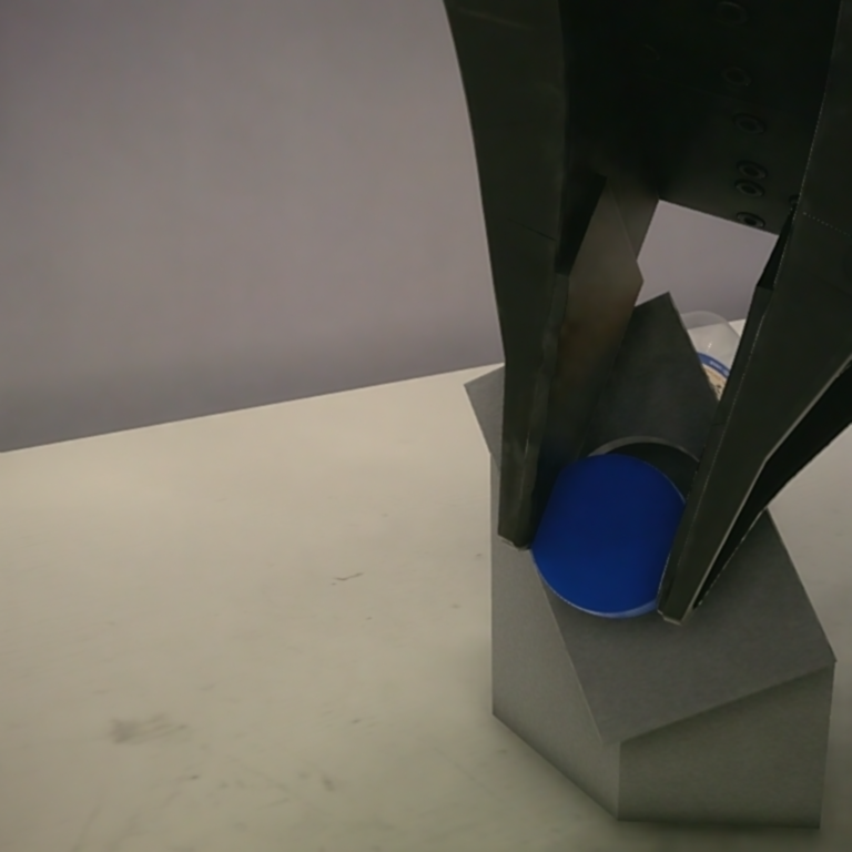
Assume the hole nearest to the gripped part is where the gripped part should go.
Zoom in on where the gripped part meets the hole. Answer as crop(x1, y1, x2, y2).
crop(472, 340, 852, 720)
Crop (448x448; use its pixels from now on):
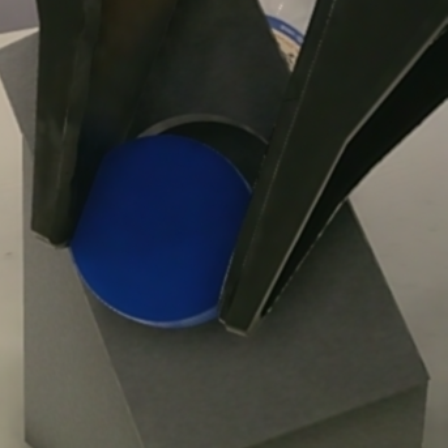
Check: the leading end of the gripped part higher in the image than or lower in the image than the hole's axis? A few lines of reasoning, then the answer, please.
Leading end at (170, 235), hole at (197, 206)
Gap along the axis ≈ 12.3 mm
Pushed straight in, it lands at (181, 241)
Its miss has a component of 34.8 px toward the bottom of the picture
Scale that way ≈ 5.65 px/mm
Offset = 34.8 / 5.65 = 6.2 mm
Final answer: Lower
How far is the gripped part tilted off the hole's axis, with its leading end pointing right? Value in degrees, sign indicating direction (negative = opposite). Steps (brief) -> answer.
Leading end at (170, 235)
10 mm back along its center line: (161, 227)
If it were straight, that would be at (161, 229)
The difference has a component of 0.3 px right
At about 6.2 px/mm, that's 0.3 / 6.2 = 0.0 mm
Its back end leans asin(0.0 / 10) = 0° that way
Final answer: 0
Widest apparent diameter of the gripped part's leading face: 184 px
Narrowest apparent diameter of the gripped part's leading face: 182 px
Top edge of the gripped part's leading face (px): (168, 144)
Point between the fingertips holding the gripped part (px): (130, 279)
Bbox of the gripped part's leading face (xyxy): [81, 145, 264, 327]
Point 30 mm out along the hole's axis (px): (170, 184)
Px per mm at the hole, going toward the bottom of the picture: 5.6
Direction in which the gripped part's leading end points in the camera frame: [0.31, 0.21, 0.93]
